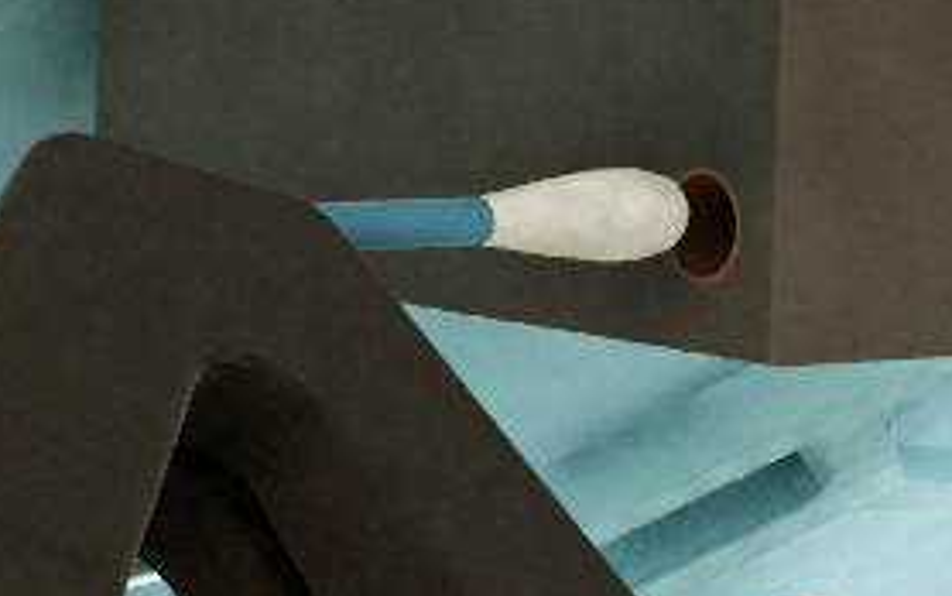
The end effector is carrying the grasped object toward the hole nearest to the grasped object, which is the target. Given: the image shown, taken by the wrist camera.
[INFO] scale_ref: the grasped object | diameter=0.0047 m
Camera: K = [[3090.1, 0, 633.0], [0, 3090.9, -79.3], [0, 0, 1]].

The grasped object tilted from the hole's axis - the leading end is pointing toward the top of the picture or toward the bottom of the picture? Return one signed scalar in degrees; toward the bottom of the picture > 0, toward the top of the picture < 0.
-1

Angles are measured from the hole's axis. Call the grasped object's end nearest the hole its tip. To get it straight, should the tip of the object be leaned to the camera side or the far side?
Lean it 7° to the camera side.

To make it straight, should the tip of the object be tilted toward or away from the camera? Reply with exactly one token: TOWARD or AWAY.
TOWARD

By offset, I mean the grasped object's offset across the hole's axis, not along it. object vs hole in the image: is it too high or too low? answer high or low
high

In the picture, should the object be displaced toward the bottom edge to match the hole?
Yes

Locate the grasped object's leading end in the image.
(676, 212)

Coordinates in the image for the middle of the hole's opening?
(701, 225)

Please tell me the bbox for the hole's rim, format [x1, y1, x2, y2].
[668, 173, 735, 277]

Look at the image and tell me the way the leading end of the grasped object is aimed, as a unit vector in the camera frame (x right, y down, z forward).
[0.68, 0.04, 0.73]

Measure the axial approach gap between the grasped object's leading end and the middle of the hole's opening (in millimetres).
2 mm

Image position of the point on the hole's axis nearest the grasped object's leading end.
(676, 226)

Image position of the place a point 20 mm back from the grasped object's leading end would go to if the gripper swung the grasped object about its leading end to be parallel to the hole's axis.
(364, 217)
